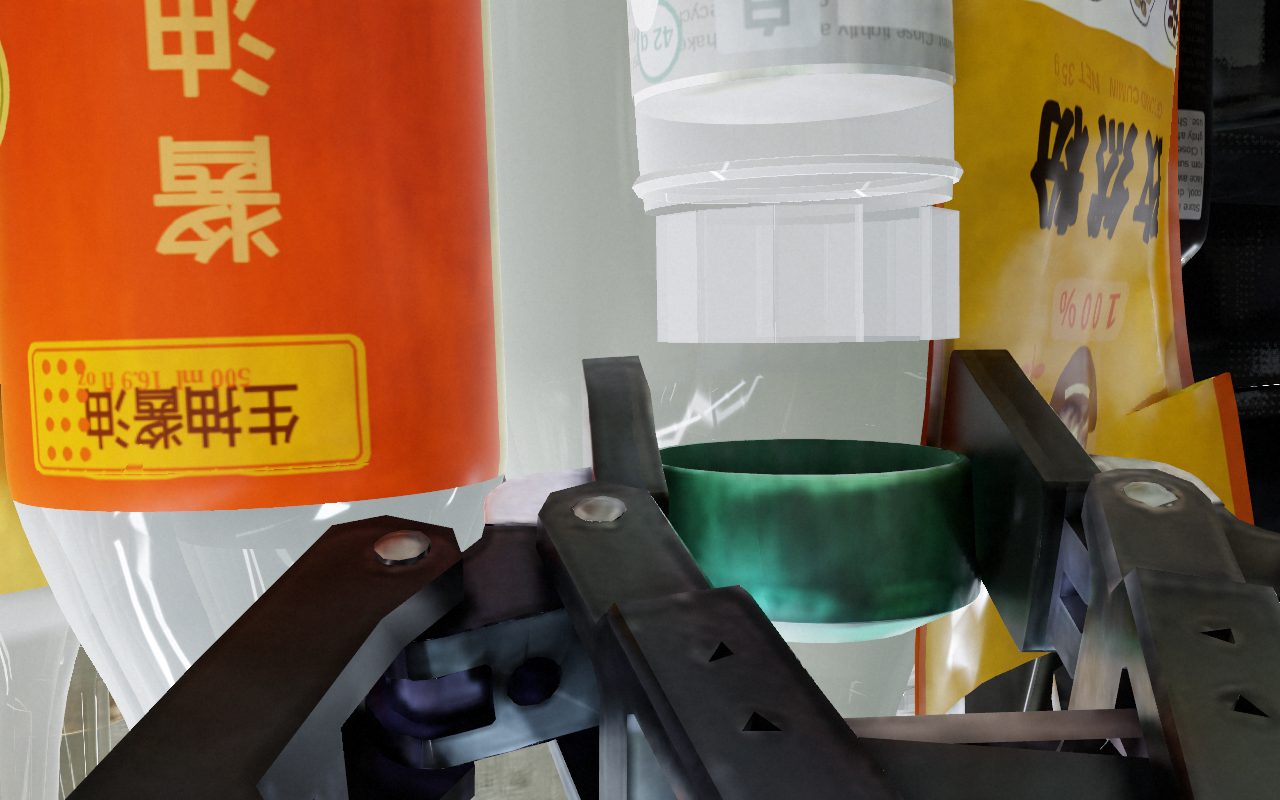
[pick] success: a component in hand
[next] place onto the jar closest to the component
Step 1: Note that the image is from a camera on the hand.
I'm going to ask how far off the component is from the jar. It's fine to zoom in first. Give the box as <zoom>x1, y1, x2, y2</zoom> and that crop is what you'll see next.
<zoom>550, 210, 1140, 800</zoom>
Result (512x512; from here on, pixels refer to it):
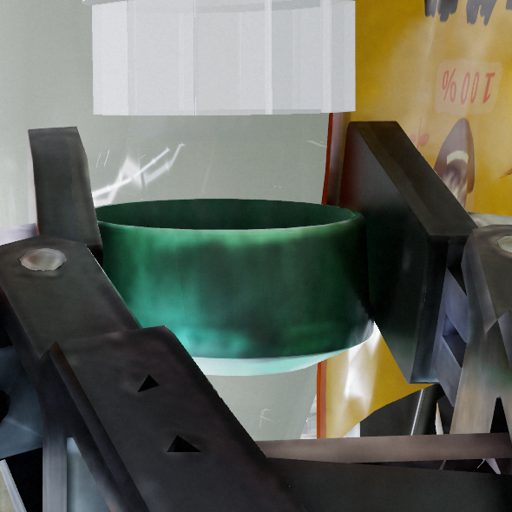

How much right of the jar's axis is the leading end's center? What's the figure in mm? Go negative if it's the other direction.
-0.5

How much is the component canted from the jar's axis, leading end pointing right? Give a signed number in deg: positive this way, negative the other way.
1

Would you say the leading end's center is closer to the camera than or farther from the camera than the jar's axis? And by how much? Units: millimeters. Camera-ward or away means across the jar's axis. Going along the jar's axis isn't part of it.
Can't tell exactly from this view: probably between 11.0 mm closer and 13.0 mm farther. I'd look again from closer, or from another side.

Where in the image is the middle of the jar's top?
[219, 113]

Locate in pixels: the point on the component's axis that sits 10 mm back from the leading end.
[218, 283]

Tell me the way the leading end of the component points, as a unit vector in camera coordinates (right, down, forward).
[-0.01, -1.00, -0.07]

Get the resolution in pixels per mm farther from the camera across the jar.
0.2

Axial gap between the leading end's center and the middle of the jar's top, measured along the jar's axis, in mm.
13.9 mm

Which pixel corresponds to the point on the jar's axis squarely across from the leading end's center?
[221, 213]

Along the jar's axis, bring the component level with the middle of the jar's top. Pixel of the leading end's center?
[216, 113]

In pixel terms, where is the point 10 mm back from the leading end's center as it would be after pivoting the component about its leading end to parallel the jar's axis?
[219, 283]
